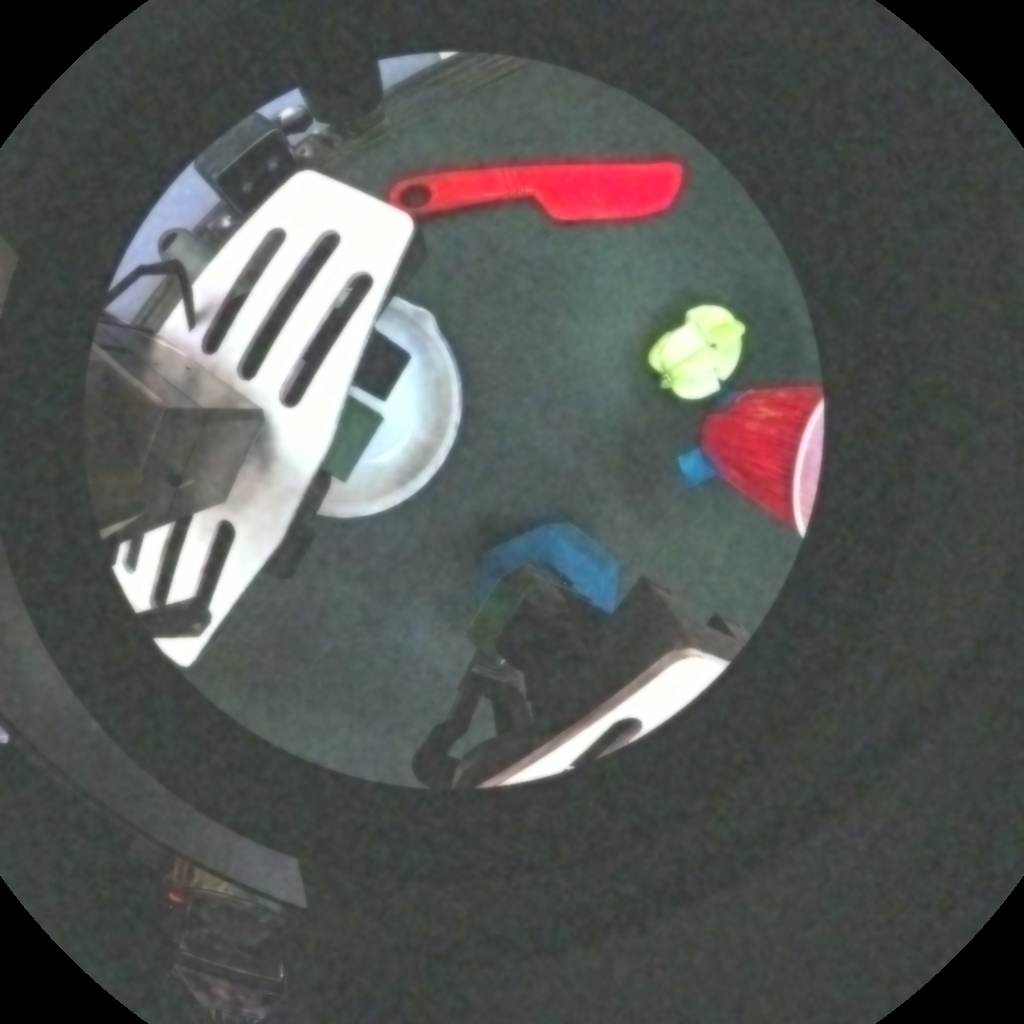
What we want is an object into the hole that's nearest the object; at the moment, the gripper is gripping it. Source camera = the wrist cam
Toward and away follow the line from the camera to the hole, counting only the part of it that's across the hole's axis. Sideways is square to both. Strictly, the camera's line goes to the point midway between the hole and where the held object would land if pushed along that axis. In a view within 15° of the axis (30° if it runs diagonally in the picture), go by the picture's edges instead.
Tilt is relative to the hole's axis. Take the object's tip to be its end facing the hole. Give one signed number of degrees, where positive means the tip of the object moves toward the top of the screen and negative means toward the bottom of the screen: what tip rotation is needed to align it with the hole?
-6
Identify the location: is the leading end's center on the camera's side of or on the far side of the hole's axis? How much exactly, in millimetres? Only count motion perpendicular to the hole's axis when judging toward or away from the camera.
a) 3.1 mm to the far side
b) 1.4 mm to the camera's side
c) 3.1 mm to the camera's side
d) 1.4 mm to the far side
c
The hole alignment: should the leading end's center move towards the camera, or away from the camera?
Away
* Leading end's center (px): (531, 598)
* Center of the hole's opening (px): (536, 598)
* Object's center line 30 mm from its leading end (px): (505, 617)
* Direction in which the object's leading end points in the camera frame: [0.42, -0.10, 0.90]
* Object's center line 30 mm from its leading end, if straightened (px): (505, 609)
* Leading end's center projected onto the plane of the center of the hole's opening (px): (540, 595)
